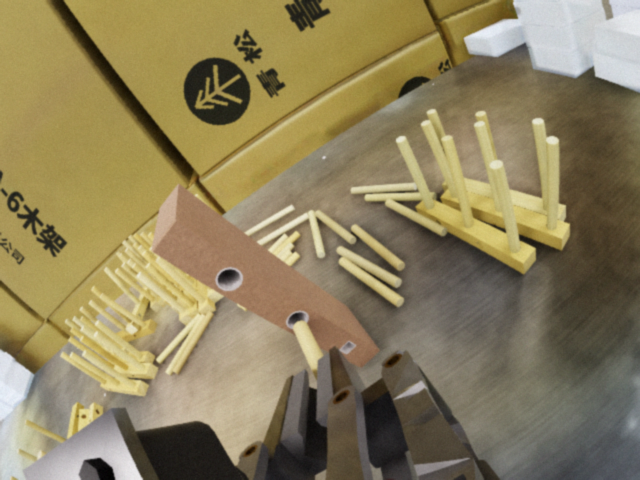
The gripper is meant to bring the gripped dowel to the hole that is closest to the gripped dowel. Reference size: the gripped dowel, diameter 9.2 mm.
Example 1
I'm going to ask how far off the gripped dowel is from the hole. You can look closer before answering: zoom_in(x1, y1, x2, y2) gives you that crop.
zoom_in(240, 300, 340, 400)
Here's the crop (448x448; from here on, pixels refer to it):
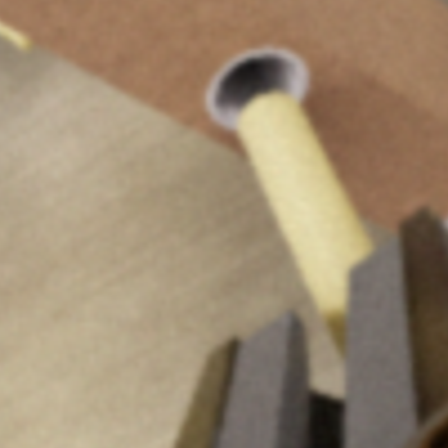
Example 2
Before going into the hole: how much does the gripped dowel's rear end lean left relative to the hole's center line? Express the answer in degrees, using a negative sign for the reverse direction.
1
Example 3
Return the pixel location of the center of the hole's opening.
[258, 90]
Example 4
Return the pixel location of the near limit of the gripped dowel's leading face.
[257, 94]
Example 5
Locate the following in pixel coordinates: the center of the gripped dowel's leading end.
[268, 116]
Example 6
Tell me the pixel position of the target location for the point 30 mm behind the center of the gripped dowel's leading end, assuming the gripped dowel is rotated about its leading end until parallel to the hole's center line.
[347, 266]
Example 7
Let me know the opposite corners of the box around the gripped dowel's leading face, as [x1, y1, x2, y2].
[236, 90, 300, 141]
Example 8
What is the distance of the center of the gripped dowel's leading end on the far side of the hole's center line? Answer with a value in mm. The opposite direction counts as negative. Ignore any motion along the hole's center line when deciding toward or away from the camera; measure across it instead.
2.0
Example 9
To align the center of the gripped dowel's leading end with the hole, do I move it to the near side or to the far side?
Near side
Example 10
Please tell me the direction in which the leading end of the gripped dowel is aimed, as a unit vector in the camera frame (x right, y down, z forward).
[-0.35, -0.43, 0.83]
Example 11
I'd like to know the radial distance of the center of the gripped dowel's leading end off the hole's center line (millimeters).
2.0 mm
